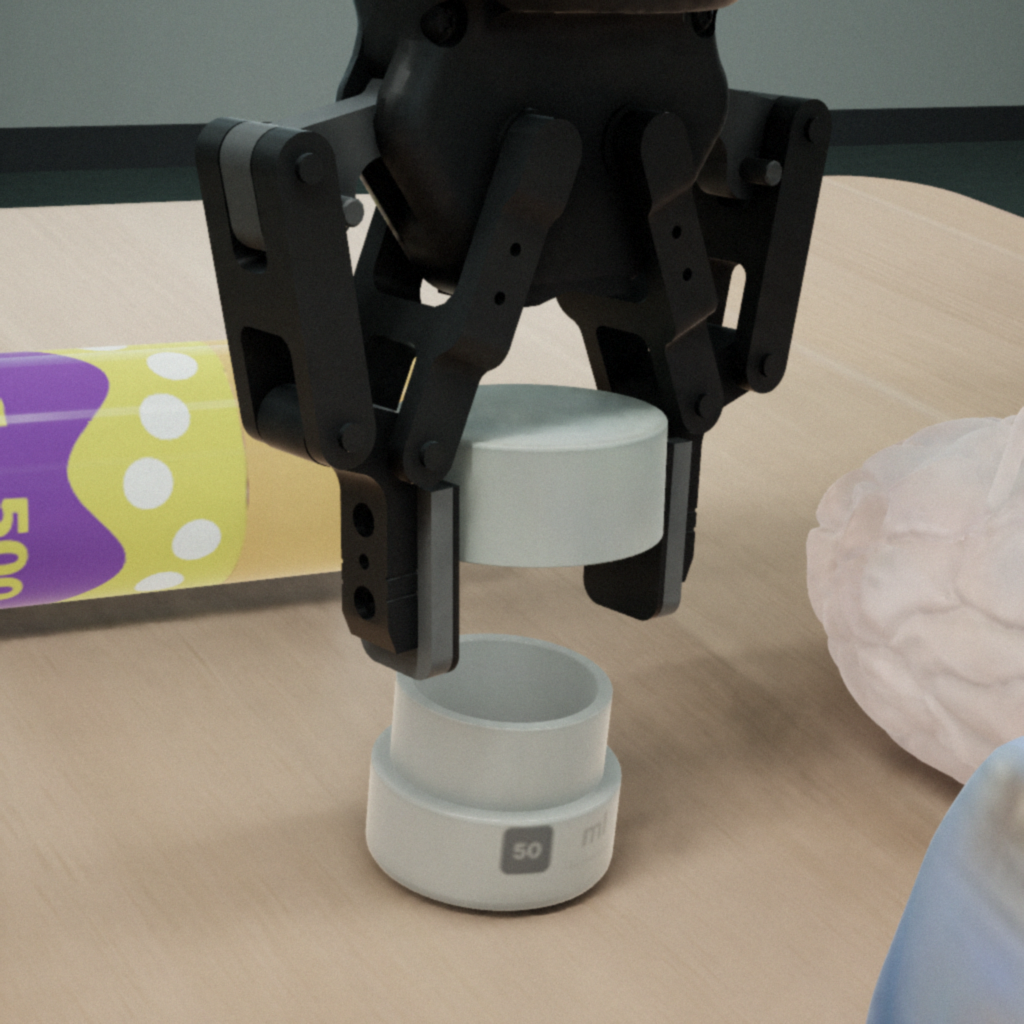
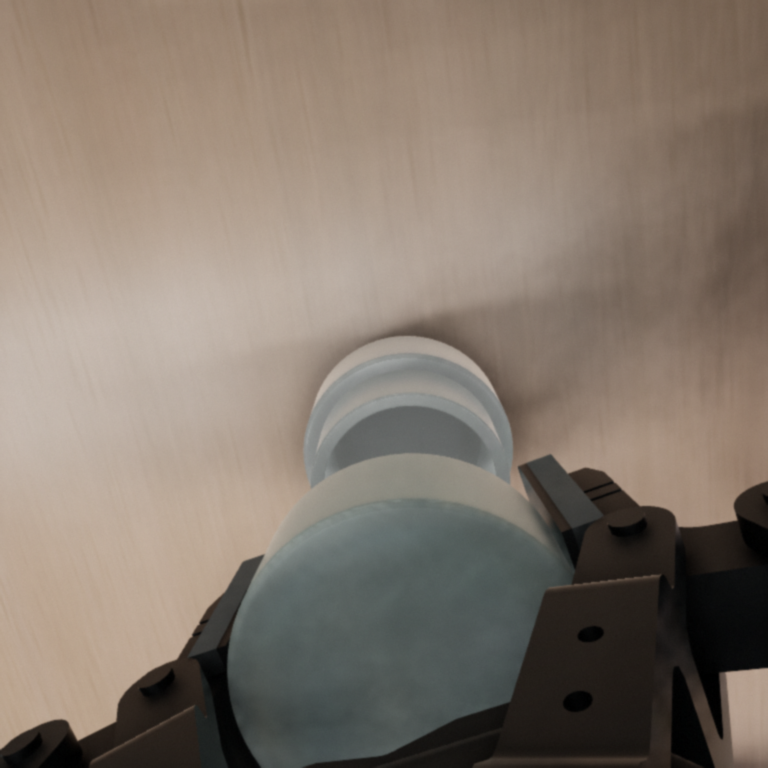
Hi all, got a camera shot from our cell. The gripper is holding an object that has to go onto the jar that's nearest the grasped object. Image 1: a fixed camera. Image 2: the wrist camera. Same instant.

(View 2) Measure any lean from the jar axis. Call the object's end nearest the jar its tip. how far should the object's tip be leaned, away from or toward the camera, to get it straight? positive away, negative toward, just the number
-7°
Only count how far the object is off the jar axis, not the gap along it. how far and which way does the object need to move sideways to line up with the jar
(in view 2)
0.8 mm right
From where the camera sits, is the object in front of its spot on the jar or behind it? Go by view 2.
behind
